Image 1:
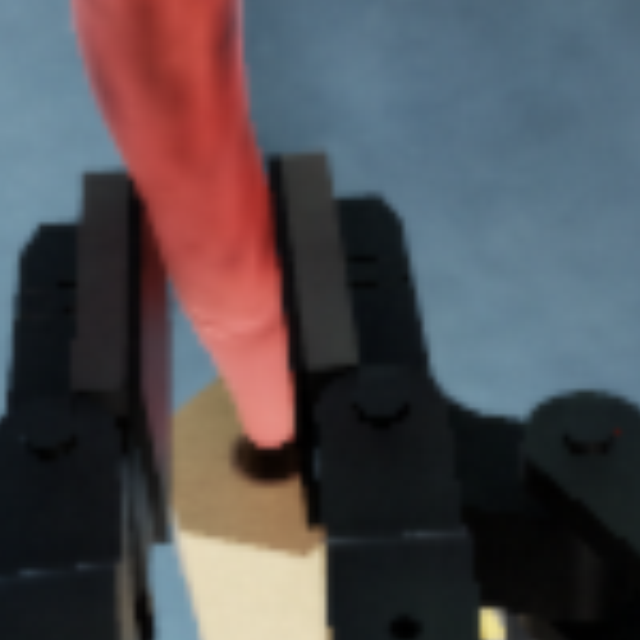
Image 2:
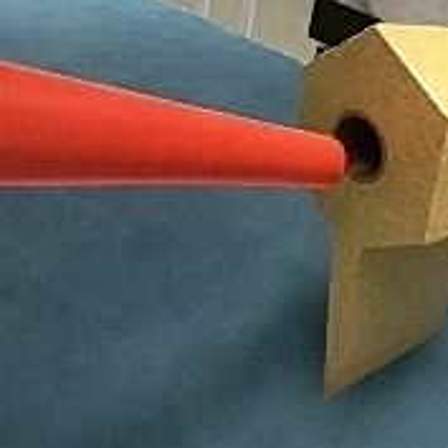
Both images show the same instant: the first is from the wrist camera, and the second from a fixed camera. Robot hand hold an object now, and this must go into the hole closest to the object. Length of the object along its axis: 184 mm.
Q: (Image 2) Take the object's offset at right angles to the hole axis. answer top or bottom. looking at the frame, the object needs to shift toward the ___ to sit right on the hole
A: top
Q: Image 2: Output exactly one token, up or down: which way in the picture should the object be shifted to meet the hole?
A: up
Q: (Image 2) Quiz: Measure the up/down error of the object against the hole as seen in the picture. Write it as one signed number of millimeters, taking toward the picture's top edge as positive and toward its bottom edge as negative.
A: -2 mm
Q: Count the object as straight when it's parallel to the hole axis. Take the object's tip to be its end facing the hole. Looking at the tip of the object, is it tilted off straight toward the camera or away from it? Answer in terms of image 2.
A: Away
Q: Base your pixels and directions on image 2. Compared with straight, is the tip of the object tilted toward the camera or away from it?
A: The tip is tilted 10° away from the camera.
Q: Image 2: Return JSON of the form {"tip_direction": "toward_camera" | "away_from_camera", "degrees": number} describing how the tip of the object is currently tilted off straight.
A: {"tip_direction": "away_from_camera", "degrees": 10}
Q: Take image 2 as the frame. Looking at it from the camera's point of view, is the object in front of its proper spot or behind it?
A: behind
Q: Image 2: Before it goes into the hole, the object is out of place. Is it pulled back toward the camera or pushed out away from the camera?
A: Pushed out
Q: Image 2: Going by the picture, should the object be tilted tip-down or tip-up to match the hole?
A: tip-up
